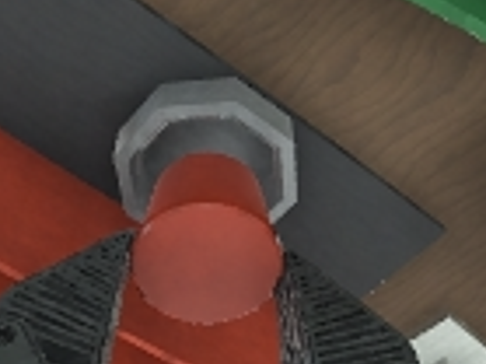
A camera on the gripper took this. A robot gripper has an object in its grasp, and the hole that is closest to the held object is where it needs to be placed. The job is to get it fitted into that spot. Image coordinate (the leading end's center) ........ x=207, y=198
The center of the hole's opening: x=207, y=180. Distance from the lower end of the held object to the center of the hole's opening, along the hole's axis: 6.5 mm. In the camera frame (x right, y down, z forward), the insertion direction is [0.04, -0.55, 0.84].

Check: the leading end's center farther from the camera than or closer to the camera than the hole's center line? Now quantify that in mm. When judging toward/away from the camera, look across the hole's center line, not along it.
2 mm farther
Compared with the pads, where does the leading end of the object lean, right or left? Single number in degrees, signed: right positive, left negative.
-0.3
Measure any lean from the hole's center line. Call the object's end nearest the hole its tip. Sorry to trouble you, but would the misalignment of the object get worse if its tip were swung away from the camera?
Yes
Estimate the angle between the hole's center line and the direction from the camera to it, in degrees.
36.9
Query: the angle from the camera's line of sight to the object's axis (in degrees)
32.9
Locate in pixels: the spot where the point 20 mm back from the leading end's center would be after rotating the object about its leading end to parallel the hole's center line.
x=206, y=243
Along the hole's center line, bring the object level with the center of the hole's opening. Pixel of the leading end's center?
x=208, y=185
